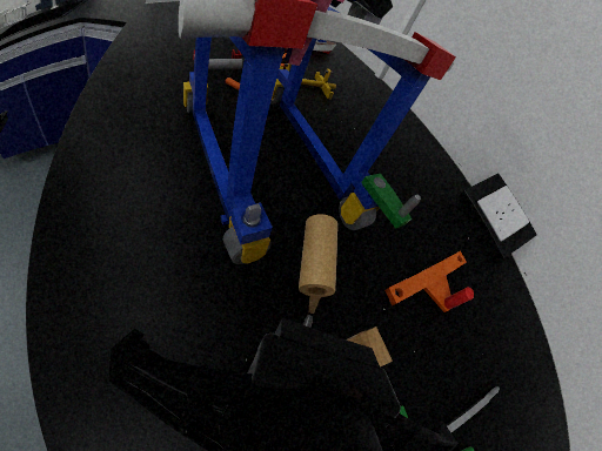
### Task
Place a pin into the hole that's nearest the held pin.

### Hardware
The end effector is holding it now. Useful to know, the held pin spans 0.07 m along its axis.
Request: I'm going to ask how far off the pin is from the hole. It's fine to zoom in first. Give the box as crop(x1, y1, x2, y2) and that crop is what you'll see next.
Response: crop(240, 250, 360, 370)
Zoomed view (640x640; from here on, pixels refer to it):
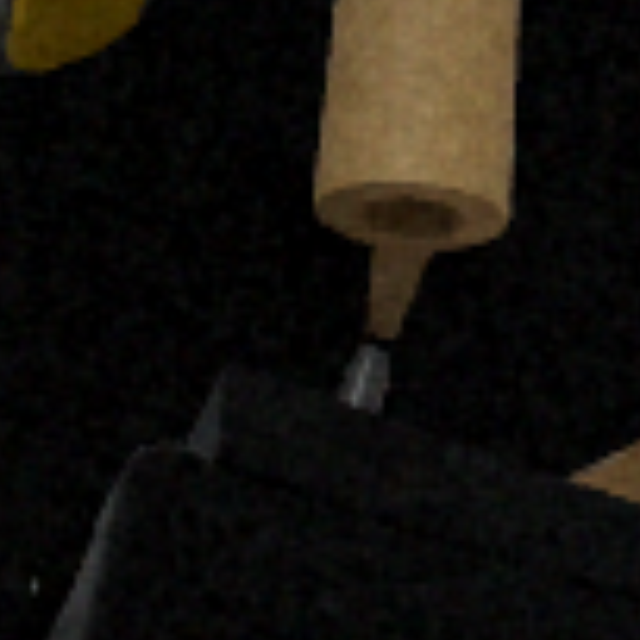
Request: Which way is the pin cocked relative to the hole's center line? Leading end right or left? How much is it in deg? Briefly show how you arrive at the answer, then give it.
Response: Leading end at (374, 350)
10 mm back along its center line: (353, 416)
If it were straight, that would be at (368, 419)
The difference has a component of 15.1 px left
At about 7.4 px/mm, that's 15.1 / 7.4 = 2.0 mm
Its rear end leans asin(2.0 / 10) = 12° that way, so its leading end points right
Answer: right, 12°
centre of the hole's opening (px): (410, 217)
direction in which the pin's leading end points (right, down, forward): [0.30, -0.76, 0.57]
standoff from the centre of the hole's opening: 18.0 mm
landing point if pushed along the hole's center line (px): (385, 229)
